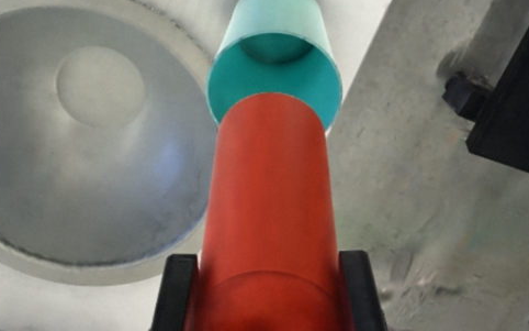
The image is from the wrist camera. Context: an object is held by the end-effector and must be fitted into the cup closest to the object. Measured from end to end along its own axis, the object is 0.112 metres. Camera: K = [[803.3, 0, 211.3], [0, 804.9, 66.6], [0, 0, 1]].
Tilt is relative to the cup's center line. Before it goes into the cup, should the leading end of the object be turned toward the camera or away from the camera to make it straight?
away
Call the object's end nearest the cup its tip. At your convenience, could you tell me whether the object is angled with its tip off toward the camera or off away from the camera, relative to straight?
Toward
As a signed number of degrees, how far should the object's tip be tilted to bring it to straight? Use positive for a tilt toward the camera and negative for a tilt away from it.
-1.5°
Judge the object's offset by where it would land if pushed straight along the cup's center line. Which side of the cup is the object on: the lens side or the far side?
the lens side
